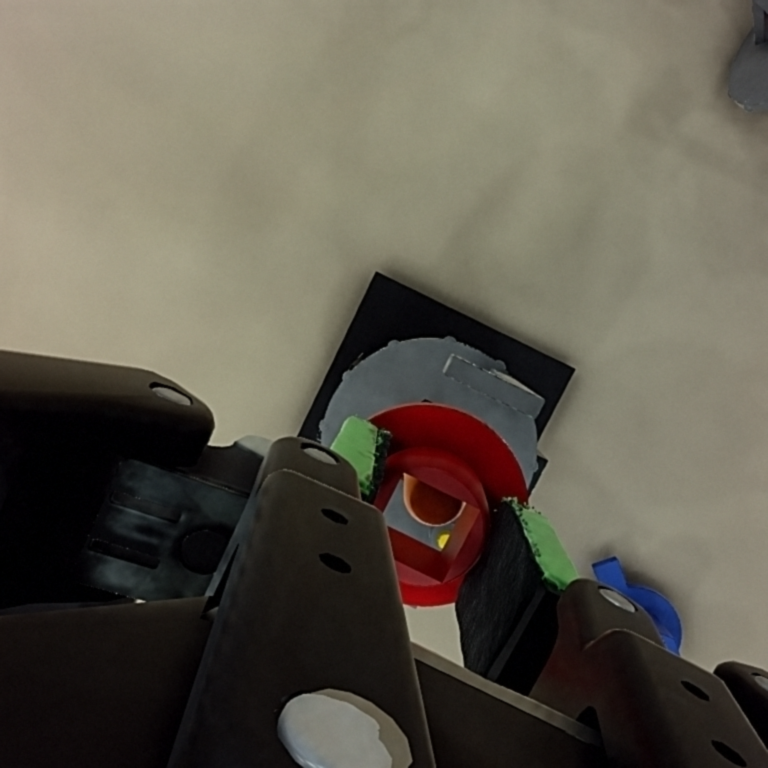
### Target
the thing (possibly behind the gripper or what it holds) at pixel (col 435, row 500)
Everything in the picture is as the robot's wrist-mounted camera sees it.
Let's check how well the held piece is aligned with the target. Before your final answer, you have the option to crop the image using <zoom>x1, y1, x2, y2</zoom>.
<zoom>310, 370, 610, 670</zoom>
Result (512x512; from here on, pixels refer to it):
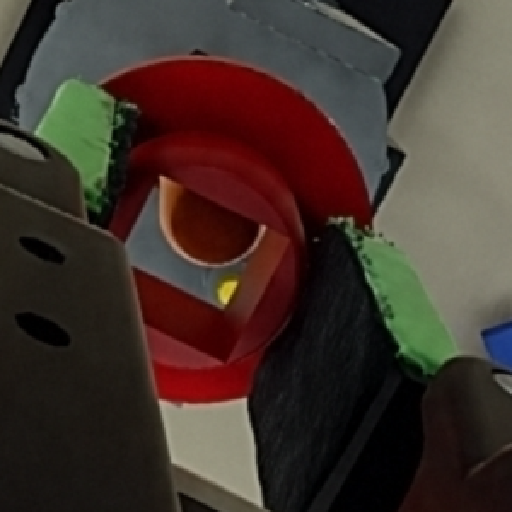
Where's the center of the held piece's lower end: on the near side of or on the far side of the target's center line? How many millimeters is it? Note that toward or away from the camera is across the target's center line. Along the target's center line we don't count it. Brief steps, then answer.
Leading end at (194, 225), target at (214, 222)
Gap along the axis ≈ 11.5 mm
Pushed straight on, it lands at (192, 200)
Its miss has a component of 24.4 px to the near side
Scale that way ≈ 7.81 px/mm
Offset = 24.4 / 7.81 = 3.1 mm
=> Near side, 3.1 mm
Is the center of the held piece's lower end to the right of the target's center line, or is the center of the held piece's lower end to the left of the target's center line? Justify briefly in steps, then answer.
Leading end at (194, 225), target at (214, 222)
Gap along the axis ≈ 11.5 mm
Pushed straight on, it lands at (192, 200)
Its miss has a component of 20.1 px left
Scale that way ≈ 7.99 px/mm
Offset = 20.1 / 7.99 = 2.5 mm
=> Left
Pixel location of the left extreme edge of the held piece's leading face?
(23, 242)
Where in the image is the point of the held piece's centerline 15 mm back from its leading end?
(193, 267)
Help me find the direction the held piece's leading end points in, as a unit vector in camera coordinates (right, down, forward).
[0.06, -0.12, 0.99]
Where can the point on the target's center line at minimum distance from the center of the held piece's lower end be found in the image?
(218, 249)
